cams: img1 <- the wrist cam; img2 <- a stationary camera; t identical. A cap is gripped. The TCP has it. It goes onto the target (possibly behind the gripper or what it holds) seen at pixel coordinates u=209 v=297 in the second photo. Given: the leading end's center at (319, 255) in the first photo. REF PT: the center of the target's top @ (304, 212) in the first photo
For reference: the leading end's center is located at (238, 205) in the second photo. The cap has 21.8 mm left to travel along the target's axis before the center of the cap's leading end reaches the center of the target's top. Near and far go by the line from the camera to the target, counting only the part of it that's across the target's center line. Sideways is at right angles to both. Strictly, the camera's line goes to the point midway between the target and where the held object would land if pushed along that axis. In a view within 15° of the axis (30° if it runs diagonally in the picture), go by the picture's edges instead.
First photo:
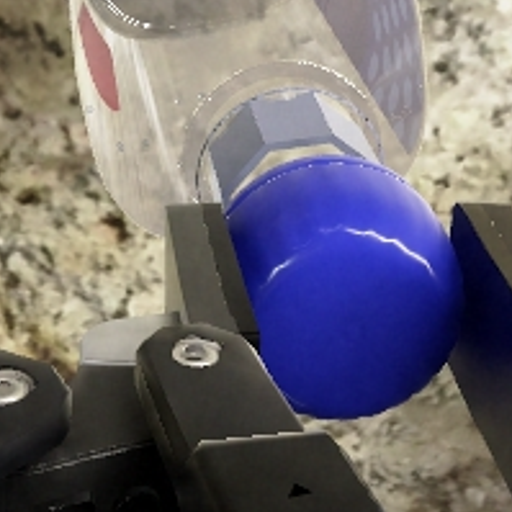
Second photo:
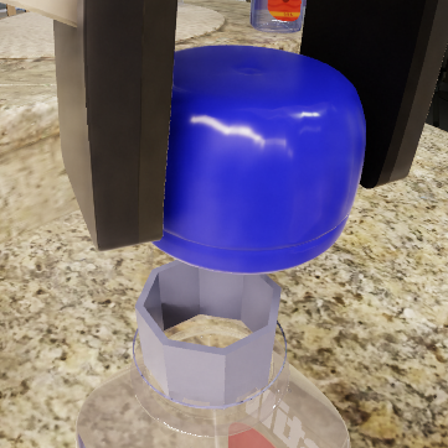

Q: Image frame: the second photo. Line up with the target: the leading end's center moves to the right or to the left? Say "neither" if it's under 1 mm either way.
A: left
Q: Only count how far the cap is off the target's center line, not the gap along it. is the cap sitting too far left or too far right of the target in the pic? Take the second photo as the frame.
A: too far right
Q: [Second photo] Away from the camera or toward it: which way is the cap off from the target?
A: toward
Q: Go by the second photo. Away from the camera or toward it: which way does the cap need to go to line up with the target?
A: away
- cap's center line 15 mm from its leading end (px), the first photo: (341, 310)
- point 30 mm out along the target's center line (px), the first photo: (345, 317)
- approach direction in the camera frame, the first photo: [-0.04, -0.43, 0.90]
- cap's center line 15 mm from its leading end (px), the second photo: (246, 109)
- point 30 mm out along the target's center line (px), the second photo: (210, 143)
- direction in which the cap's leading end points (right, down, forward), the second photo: [-0.07, 0.82, 0.56]
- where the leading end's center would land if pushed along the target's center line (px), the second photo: (233, 310)
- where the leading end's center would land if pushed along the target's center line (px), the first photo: (292, 184)
